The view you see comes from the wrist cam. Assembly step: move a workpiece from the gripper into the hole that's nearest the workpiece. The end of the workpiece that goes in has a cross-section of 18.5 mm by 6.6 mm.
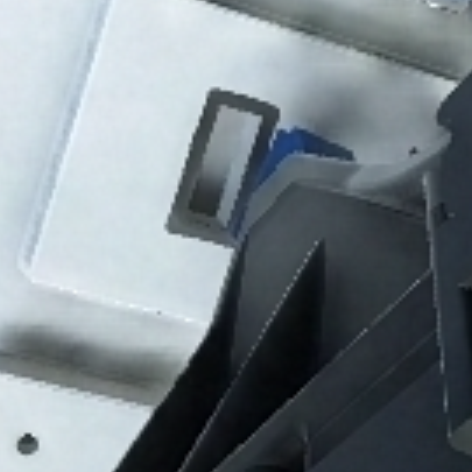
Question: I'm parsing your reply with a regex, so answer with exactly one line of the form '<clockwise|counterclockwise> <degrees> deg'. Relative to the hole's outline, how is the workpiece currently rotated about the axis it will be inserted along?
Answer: clockwise 7 deg
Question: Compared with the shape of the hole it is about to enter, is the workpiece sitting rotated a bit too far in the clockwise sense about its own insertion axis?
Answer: Yes
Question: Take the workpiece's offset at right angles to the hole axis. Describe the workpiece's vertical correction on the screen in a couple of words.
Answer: Move it up
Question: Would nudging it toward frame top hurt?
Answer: No
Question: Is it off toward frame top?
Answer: No
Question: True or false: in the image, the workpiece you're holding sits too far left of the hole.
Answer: False
